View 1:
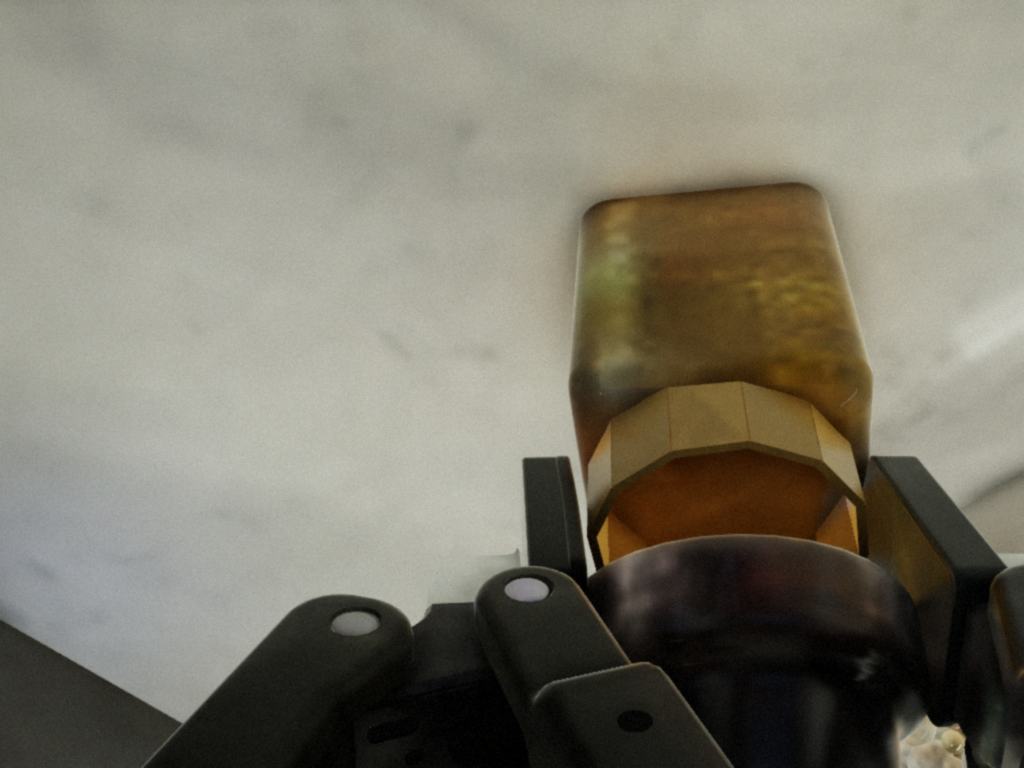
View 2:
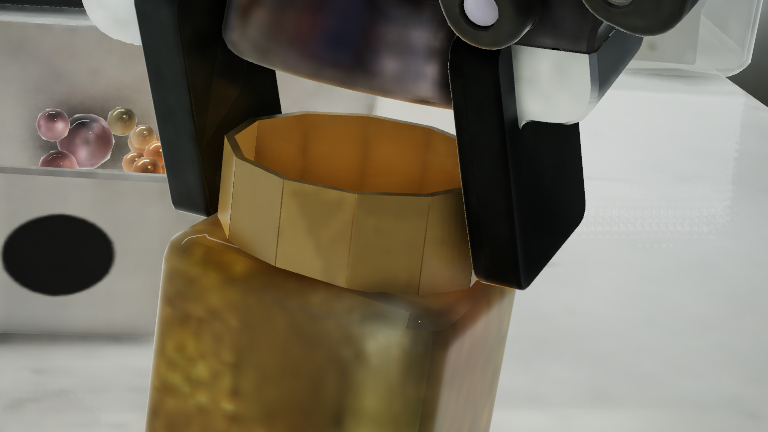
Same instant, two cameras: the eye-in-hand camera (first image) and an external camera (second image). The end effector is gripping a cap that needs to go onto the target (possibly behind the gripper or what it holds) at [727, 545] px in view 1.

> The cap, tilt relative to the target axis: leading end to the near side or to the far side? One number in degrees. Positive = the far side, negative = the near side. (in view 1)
-10
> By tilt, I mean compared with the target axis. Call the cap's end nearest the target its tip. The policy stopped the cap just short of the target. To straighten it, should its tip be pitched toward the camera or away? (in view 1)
Its tip should be pitched away from the camera.
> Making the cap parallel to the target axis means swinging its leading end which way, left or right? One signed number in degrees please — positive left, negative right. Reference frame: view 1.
+2
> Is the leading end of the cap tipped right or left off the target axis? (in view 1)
right
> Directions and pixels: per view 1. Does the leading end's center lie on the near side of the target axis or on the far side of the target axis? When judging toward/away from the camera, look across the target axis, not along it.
far side
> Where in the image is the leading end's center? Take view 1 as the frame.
[734, 613]
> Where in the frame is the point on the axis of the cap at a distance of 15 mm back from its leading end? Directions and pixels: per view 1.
[742, 719]
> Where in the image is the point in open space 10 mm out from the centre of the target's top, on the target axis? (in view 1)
[734, 600]
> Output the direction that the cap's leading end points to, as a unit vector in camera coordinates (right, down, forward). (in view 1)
[0.06, -0.76, 0.65]
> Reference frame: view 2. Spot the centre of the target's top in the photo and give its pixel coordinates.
[362, 151]
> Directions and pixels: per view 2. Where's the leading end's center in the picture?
[379, 83]
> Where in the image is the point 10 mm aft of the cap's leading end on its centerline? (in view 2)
[393, 13]
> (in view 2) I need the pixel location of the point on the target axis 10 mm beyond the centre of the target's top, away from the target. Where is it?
[370, 83]
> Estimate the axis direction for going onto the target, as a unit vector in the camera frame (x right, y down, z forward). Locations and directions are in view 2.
[-0.11, 0.94, 0.32]
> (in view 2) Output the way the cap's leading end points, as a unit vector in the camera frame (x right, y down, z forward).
[-0.20, 0.97, 0.16]
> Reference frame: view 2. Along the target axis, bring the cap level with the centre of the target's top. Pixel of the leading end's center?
[371, 146]
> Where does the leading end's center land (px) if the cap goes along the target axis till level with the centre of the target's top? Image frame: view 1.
[728, 562]
